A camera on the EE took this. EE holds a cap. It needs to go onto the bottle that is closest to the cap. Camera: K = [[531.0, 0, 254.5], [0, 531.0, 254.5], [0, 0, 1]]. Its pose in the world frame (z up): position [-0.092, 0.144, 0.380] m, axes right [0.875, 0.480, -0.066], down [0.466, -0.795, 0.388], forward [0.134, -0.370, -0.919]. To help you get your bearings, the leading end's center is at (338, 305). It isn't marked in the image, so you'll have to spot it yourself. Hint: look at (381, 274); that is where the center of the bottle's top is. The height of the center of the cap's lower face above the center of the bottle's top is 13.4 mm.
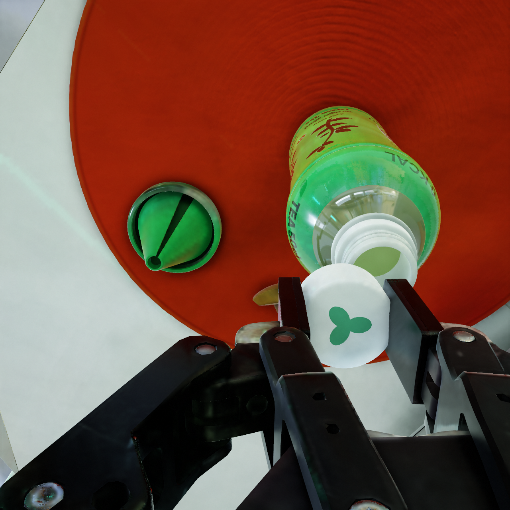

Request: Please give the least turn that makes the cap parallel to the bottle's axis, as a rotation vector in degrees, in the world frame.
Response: [8, 0, 0]
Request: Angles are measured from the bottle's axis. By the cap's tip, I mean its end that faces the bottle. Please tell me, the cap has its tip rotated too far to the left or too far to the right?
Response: Too far to the left.
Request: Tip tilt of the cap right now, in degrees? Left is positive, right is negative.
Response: +6°
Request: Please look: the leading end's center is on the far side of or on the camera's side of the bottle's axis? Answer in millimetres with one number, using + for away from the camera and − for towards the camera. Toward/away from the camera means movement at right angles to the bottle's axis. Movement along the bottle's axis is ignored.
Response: 1.0
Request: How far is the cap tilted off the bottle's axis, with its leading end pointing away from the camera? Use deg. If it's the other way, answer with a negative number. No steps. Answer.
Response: 5
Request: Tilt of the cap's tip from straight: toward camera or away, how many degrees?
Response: Away, 5°
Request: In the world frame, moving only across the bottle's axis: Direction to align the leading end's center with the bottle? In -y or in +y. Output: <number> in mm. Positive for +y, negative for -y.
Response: 12.6
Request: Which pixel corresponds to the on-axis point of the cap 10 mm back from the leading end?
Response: (343, 317)
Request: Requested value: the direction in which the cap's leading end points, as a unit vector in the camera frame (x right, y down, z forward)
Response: [-0.01, -0.27, 0.96]
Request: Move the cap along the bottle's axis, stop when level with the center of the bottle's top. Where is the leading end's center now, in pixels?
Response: (335, 288)
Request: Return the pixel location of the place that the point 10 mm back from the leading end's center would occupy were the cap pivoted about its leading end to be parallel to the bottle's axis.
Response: (341, 320)
